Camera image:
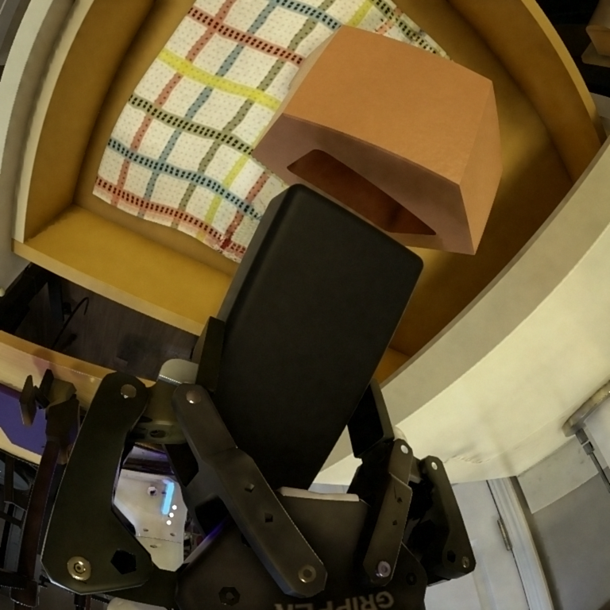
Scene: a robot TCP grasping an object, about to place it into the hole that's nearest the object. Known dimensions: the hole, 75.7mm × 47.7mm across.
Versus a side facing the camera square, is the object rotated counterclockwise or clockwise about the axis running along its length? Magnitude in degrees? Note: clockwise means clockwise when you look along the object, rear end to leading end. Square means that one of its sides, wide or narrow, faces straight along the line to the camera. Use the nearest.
22° clockwise
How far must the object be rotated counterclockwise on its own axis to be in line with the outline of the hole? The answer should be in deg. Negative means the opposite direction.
-3
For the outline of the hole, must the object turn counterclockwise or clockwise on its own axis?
Clockwise
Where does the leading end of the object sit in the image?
x=348, y=224
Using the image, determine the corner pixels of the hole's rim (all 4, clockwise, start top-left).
x=284, y=168, x=317, y=146, x=440, y=235, x=387, y=232
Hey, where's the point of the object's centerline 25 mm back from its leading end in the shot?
x=327, y=269
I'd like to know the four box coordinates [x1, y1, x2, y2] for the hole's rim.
[284, 146, 440, 235]
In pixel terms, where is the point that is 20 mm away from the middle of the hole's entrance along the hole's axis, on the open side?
x=344, y=232
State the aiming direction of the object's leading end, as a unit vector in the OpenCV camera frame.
[0.42, -0.90, -0.05]
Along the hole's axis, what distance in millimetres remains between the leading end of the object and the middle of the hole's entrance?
15.9 mm
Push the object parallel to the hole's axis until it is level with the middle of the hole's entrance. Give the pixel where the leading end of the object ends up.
x=361, y=197
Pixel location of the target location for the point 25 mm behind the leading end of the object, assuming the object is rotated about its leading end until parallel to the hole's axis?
x=327, y=269
